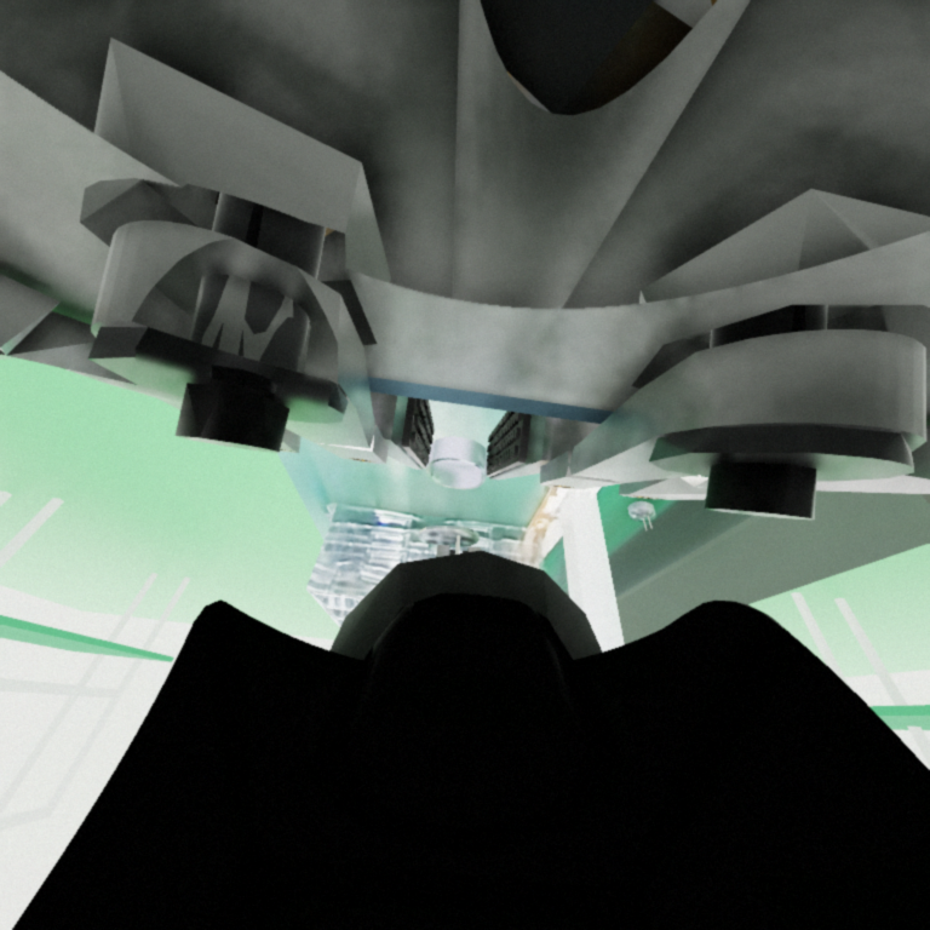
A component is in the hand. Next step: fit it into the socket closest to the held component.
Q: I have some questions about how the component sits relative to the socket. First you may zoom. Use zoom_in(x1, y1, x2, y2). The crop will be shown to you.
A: zoom_in(390, 440, 520, 570)
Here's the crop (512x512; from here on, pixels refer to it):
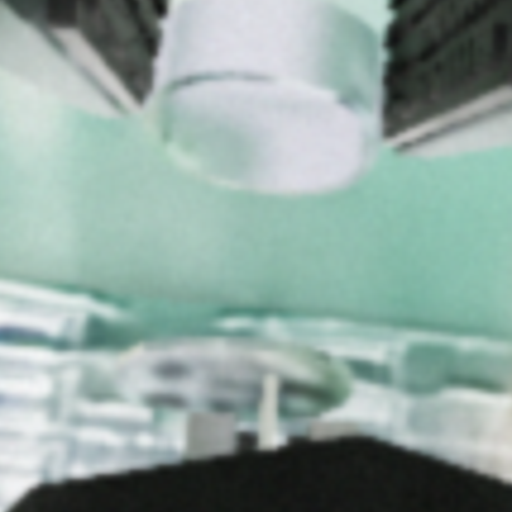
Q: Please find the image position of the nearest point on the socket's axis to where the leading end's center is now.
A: (233, 367)
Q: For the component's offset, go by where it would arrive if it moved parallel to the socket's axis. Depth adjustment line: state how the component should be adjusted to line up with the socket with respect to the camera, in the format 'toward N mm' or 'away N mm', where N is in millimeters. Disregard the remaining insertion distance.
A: toward 2.0 mm
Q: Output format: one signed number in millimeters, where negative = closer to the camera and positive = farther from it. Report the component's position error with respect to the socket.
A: 2.0
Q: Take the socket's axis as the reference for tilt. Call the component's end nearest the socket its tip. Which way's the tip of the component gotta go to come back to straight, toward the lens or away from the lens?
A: Away
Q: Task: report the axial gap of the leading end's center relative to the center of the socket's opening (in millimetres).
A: 28.8 mm
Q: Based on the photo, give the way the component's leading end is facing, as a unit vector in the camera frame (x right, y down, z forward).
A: [0.03, -0.83, 0.55]
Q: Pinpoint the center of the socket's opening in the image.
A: (262, 136)
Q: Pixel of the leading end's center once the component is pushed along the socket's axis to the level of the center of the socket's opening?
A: (262, 146)
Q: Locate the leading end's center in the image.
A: (234, 376)
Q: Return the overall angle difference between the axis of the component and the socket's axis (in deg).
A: 5°
